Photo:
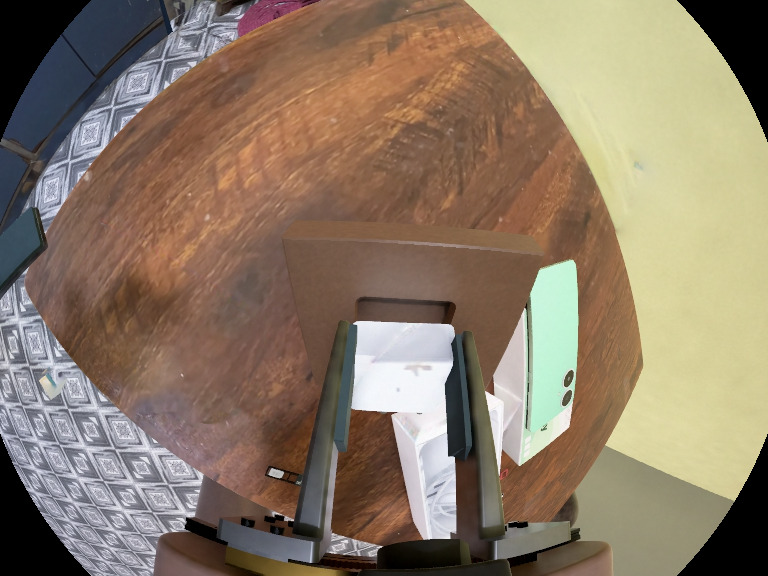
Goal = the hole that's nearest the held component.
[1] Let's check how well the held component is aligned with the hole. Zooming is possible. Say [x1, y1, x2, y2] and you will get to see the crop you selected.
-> [290, 230, 490, 430]
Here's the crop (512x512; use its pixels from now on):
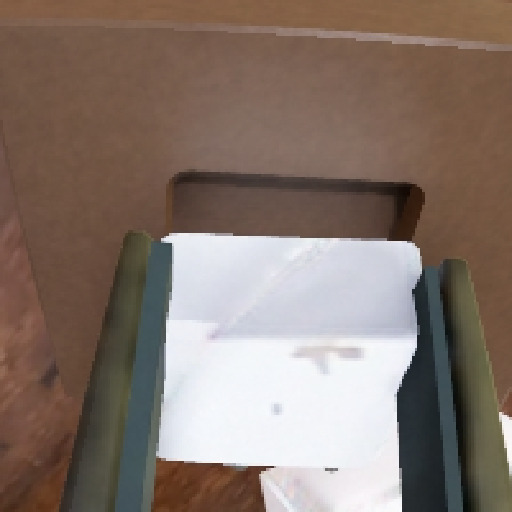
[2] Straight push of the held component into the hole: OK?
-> Yes. It's lined up and straight, so guide it straight in.
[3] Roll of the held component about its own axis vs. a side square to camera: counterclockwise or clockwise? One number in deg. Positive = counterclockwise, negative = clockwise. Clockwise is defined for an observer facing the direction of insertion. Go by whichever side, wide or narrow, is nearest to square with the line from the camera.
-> -1
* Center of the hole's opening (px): (282, 266)
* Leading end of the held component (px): (277, 311)
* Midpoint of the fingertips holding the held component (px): (290, 290)
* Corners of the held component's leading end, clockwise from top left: (147, 225), (416, 234), (381, 378), (165, 369)
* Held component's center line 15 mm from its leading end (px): (275, 378)
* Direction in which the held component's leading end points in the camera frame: [0.06, -0.61, 0.79]
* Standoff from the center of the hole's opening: 0.0113 m
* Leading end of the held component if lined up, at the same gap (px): (281, 310)
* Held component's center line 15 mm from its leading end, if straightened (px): (275, 378)
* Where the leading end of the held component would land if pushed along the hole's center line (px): (279, 268)
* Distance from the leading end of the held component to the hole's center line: 0.0007 m
